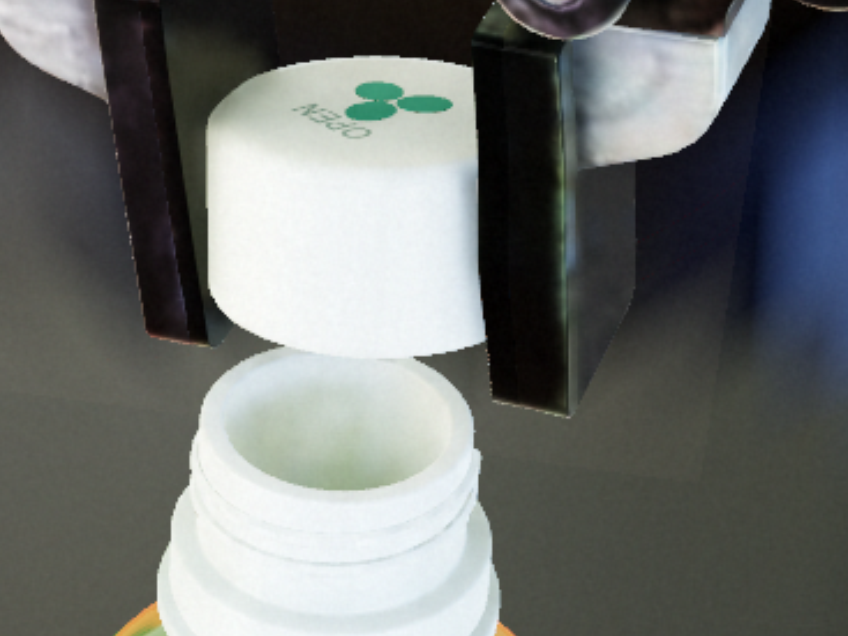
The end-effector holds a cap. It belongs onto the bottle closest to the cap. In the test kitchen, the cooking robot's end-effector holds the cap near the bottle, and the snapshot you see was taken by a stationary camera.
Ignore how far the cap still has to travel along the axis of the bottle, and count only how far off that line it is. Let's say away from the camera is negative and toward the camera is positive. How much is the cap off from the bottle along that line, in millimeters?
-5 mm

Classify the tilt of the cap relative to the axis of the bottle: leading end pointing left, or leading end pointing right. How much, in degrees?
2° right

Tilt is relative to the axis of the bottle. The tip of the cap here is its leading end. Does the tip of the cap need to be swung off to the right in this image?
No.

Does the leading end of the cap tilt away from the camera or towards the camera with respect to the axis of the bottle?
Towards

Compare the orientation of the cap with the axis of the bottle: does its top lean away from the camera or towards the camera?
Away

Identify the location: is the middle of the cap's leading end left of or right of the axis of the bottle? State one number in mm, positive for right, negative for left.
3

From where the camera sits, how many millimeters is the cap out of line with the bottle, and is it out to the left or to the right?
3 mm, to the right

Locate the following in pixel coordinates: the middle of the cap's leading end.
(375, 290)

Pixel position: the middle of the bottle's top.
(337, 418)

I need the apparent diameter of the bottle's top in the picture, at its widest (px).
275

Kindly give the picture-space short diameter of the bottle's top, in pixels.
164

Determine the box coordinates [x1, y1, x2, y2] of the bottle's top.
[200, 340, 473, 505]

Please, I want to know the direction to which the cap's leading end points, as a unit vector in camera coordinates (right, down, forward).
[0.02, 0.90, 0.43]

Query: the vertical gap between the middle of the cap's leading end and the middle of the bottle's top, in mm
11

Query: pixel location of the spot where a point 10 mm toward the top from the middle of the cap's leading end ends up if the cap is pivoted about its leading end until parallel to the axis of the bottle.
(380, 195)

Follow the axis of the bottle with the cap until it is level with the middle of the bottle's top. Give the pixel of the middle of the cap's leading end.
(369, 388)
